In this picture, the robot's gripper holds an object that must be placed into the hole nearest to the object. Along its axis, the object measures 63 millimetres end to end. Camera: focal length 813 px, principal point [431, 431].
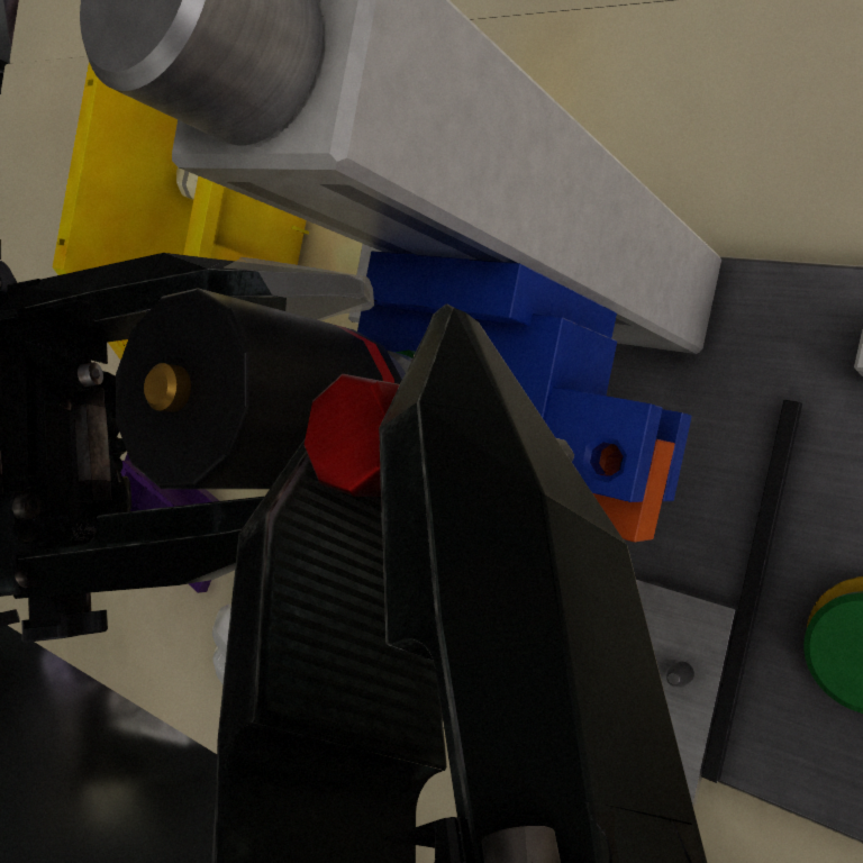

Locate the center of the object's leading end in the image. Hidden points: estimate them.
[568, 455]

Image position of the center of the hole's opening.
[604, 459]

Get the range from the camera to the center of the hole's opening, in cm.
18.6 cm

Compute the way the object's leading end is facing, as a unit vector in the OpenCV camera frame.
[0.60, 0.07, 0.80]

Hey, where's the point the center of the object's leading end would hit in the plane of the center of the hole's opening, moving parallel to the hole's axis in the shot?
[622, 461]

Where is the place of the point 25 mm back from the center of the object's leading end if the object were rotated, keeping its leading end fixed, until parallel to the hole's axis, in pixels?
[506, 449]

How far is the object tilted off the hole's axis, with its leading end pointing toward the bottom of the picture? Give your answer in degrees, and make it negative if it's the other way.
0

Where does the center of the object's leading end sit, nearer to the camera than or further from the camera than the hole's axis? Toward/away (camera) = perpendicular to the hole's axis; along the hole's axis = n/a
nearer

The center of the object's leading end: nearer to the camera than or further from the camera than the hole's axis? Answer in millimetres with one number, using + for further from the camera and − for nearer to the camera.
-4.3

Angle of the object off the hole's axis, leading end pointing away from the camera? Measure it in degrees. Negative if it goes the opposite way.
-3
